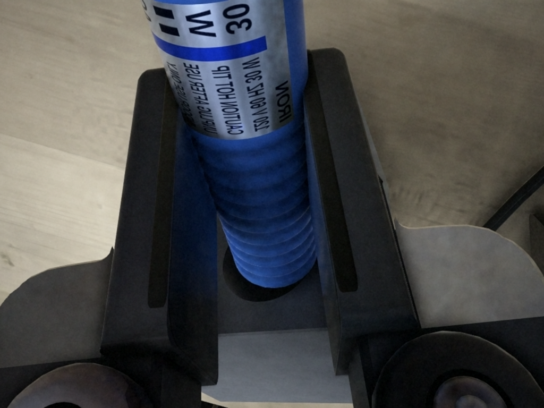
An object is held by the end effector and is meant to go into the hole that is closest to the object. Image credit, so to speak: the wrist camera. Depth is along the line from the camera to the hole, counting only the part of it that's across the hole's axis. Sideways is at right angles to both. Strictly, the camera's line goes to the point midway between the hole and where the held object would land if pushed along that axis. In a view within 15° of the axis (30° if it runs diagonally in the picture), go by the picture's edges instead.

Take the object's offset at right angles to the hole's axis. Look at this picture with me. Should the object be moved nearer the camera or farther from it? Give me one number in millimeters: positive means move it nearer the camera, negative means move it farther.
-3.5 mm
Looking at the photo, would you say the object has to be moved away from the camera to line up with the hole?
Yes
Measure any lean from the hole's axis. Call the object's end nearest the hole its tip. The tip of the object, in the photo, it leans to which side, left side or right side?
left
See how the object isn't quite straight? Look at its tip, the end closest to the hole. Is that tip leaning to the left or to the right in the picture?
Left
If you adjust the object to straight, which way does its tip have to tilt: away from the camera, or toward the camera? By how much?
Toward the camera, 10 degrees
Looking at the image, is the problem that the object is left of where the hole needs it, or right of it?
It's right of it.
